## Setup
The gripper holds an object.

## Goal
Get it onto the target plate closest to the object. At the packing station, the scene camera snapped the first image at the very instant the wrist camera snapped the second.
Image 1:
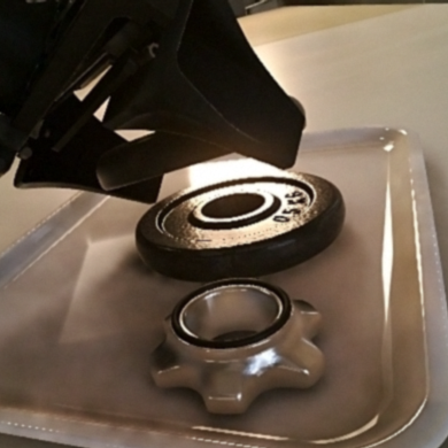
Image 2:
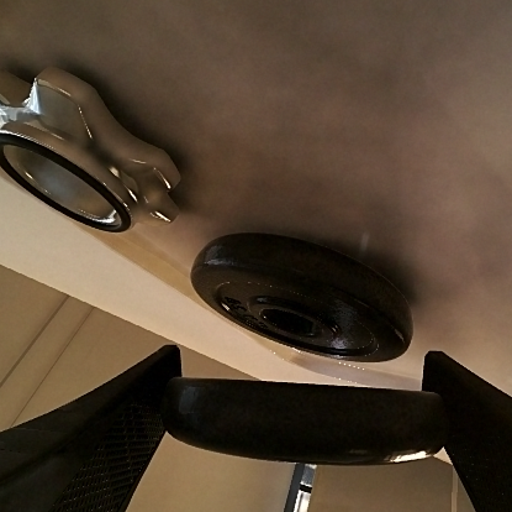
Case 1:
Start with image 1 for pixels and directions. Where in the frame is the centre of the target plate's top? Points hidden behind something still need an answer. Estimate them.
(233, 204)

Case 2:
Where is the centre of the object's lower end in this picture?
(202, 161)

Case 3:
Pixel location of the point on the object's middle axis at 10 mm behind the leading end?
(196, 139)

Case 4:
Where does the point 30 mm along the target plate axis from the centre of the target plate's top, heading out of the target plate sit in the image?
(222, 139)

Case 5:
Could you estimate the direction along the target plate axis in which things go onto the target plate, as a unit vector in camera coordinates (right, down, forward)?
[0.23, 0.89, 0.40]

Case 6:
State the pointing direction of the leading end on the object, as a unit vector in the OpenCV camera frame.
[0.29, 0.95, 0.14]

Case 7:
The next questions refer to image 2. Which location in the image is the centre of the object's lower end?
(301, 384)

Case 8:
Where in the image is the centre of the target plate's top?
(289, 324)

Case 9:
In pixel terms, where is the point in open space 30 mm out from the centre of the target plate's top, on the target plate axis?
(264, 401)

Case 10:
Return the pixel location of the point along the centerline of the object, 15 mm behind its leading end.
(300, 432)

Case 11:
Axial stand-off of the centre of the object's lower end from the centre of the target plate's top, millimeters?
21 mm

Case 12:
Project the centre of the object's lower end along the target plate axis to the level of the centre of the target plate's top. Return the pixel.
(316, 331)

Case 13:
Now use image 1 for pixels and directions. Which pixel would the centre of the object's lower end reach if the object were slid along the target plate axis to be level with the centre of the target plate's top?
(210, 203)

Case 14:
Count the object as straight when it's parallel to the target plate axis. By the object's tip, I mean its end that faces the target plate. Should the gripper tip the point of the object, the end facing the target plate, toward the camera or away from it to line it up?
Away from it

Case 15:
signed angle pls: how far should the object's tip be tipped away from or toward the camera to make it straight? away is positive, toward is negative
+15°

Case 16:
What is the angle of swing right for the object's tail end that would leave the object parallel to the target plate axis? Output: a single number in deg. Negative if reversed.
5

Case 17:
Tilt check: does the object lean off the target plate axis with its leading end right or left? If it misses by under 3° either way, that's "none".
right

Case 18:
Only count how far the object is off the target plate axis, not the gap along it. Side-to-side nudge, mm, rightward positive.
10 mm

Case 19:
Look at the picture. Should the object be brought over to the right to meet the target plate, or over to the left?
right

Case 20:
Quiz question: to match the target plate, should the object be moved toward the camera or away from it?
Toward it

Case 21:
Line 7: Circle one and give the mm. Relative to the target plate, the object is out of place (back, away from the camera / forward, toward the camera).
Back, away from the camera, 7 mm

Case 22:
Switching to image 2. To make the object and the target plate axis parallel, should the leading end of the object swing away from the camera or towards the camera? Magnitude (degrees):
away, 5°

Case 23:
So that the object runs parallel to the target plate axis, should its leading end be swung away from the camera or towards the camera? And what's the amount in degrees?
away, 5°
